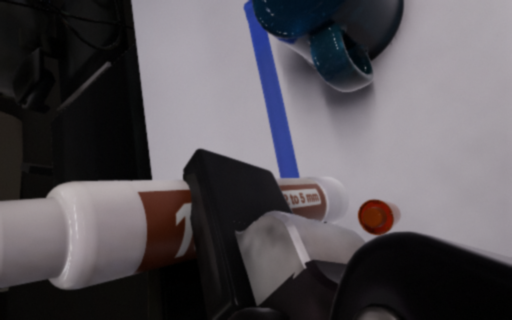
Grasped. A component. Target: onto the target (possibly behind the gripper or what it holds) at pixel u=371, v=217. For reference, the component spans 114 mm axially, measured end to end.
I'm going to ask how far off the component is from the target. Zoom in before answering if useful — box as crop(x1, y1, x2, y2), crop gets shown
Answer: crop(290, 110, 440, 260)
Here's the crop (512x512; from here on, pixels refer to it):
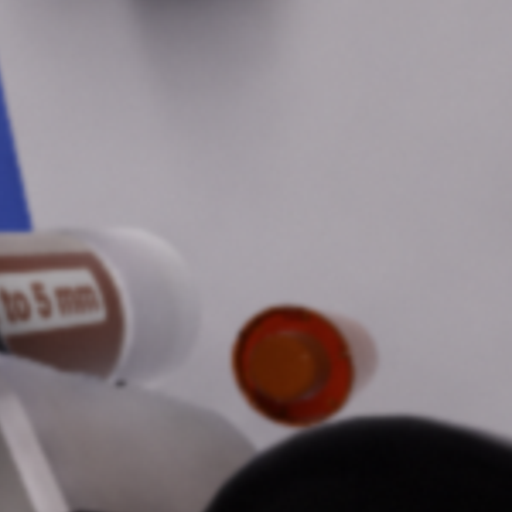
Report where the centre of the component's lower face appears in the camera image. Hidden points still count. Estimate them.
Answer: [126, 308]
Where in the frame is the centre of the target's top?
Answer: [278, 368]
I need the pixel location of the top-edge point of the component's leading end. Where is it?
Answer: [109, 229]
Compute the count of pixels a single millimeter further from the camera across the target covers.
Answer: 6.5
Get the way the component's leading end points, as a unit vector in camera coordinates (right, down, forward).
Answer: [0.64, 0.04, 0.77]
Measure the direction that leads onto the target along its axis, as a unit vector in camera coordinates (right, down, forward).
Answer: [0.62, 0.06, 0.78]
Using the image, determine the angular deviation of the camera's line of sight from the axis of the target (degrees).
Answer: 19
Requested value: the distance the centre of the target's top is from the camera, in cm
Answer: 17.9 cm
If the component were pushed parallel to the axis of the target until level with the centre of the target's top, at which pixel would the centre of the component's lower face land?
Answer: [293, 294]
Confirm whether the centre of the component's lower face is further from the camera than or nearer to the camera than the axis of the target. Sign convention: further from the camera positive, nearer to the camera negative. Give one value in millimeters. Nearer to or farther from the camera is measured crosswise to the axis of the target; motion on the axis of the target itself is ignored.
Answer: -5
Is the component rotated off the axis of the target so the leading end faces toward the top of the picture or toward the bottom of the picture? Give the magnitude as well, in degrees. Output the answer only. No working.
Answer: 1° up
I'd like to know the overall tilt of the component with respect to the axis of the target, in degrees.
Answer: 2
